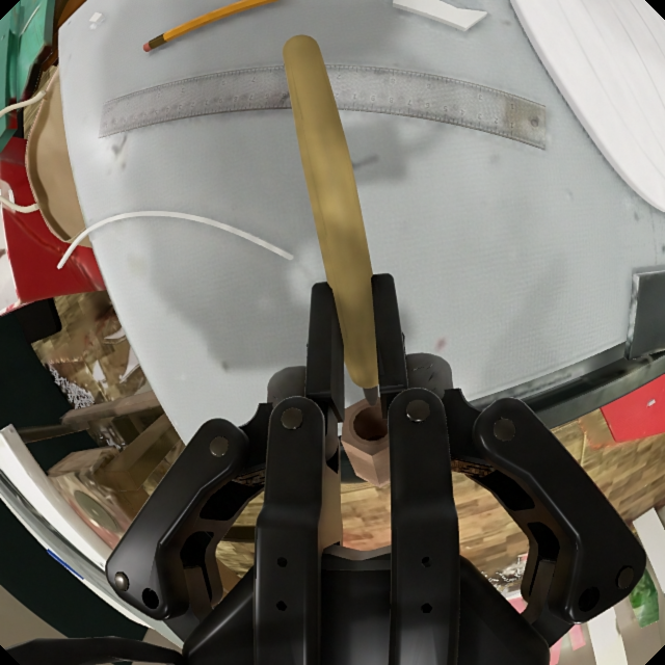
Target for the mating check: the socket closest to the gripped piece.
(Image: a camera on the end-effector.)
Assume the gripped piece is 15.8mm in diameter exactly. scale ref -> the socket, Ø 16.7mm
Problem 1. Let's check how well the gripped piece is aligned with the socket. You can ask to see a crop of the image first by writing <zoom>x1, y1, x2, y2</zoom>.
<zoom>270, 300, 450, 480</zoom>
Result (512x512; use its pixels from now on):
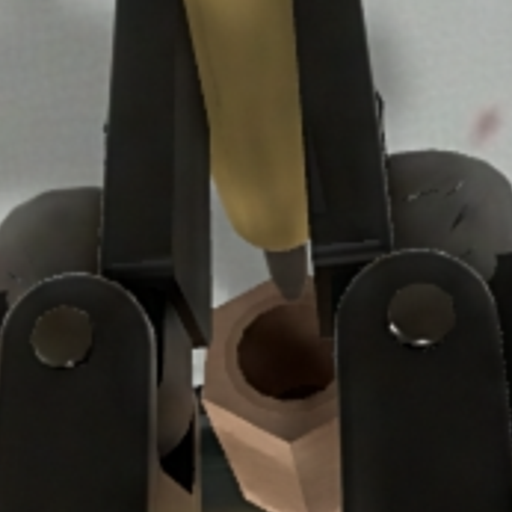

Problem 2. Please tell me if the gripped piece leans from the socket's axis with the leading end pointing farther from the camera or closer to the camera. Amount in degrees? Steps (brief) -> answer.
If it were straight, the gripped piece would be seen about 30° from end-on
It's seen about 35° from end-on
Its rear end leans 35 - 30 = 5° farther from the camera, so its leading end points closer to the camera
Final answer: 5 degrees closer

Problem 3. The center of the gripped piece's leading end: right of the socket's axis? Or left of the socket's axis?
Right

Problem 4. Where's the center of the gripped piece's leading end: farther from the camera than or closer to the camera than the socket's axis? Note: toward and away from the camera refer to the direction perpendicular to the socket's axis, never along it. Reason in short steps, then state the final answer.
Leading end at (292,292), socket at (291,350)
Gap along the axis ≈ 3.6 mm
Pushed straight in, it lands at (294,303)
Its miss has a component of 45.9 px farther from the camera
Scale that way ≈ 5.66 px/mm
Offset = 45.9 / 5.66 = 8.1 mm
Final answer: Farther

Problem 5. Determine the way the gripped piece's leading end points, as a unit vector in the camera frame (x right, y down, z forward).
[0.19, 0.73, 0.65]

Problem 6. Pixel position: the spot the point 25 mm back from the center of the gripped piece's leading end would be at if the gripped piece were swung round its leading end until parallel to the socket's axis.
(274,196)

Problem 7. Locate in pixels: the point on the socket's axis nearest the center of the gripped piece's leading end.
(289,340)
